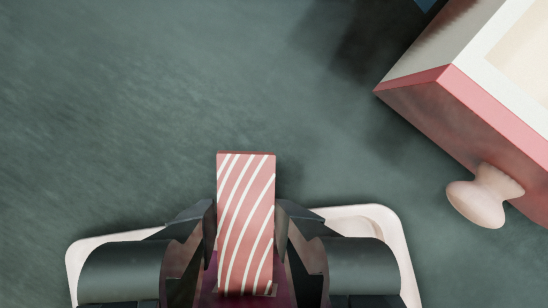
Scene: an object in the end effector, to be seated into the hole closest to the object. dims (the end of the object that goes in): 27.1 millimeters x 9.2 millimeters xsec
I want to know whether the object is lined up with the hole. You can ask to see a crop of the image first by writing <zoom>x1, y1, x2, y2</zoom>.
<zoom>120, 78, 350, 308</zoom>
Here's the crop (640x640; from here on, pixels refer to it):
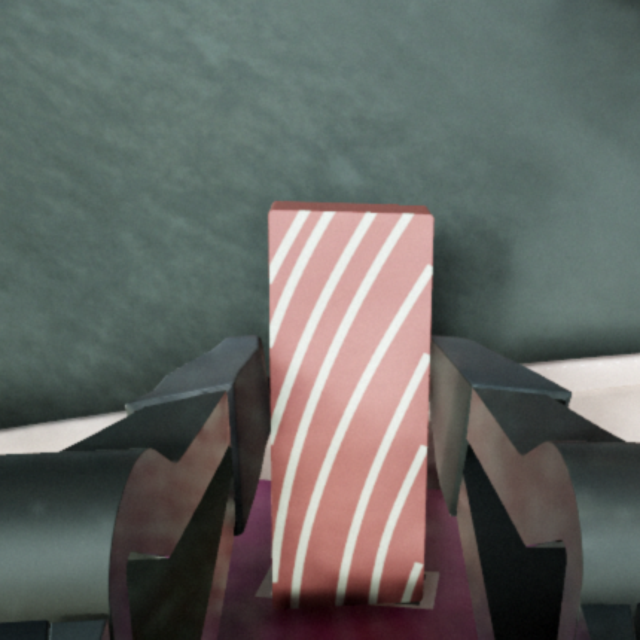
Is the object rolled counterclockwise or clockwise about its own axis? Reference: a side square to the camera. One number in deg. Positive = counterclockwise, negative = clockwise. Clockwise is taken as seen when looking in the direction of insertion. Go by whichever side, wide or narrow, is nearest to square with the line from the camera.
2
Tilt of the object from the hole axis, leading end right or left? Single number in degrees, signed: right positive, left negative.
-1
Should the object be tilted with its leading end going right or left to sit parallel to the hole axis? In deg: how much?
right, 1°
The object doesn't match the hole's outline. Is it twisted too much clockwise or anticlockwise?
anticlockwise
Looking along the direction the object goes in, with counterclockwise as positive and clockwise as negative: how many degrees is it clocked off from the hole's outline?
13°
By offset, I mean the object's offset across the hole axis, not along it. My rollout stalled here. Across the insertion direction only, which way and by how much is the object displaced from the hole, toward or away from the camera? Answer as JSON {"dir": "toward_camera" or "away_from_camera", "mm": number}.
{"dir": "toward_camera", "mm": 3}
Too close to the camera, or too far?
Too close.
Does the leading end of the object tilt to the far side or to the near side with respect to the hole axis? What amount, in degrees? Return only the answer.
far side, 1°
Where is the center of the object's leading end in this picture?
(347, 591)
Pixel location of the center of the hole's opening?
(349, 584)
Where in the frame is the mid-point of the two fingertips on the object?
(350, 371)
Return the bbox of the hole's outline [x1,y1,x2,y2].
[269, 564, 426, 605]
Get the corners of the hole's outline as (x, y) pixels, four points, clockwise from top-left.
(284, 564), (426, 574), (419, 605), (269, 594)
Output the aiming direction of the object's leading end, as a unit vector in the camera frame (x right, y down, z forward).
[-0.03, 0.98, 0.18]
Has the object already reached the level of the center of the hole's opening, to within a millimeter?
yes
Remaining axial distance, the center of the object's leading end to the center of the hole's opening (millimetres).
0 mm
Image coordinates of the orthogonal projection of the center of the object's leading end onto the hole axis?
(349, 583)
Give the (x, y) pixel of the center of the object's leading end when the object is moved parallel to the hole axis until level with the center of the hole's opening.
(347, 592)
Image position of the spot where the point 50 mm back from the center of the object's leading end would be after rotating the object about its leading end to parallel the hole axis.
(344, 331)
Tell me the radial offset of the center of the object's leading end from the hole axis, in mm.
3 mm
